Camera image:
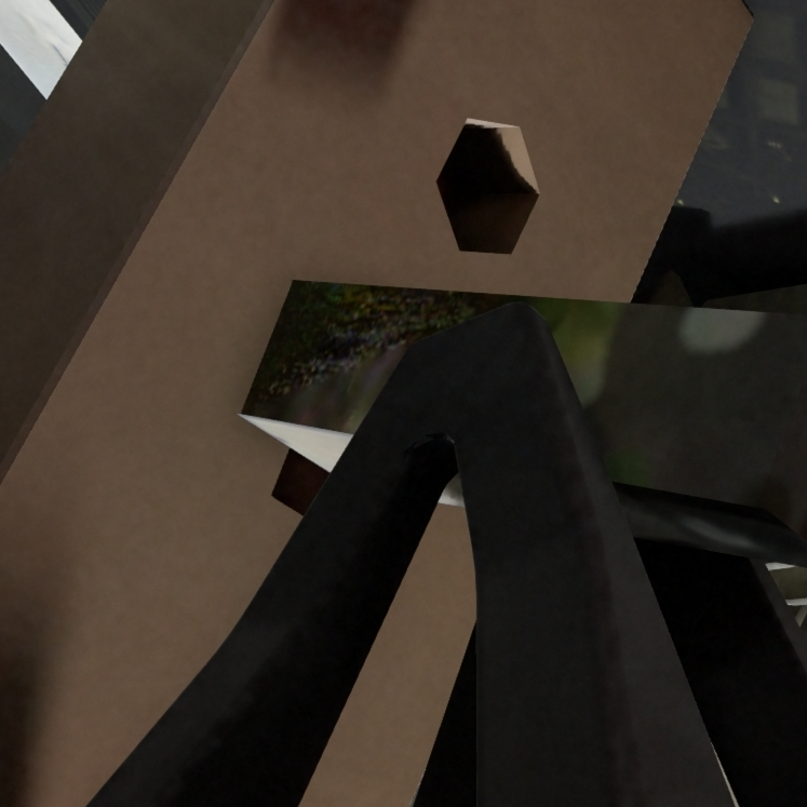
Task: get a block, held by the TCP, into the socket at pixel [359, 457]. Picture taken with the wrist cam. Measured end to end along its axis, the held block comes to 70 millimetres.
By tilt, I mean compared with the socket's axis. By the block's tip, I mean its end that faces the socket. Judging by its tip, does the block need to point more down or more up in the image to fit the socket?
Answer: up
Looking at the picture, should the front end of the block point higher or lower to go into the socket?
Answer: higher
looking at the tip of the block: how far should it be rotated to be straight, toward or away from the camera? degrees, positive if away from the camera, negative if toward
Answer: -4°
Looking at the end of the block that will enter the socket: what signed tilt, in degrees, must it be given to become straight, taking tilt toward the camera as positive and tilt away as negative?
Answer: 4°
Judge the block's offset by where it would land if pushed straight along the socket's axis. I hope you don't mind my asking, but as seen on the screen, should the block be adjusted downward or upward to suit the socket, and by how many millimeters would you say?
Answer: Downward, 7.6 mm
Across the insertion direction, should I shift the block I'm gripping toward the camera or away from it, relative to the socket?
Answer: I should shift it away from the camera.
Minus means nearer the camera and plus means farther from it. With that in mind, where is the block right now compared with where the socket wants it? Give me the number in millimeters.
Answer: -17.8 mm
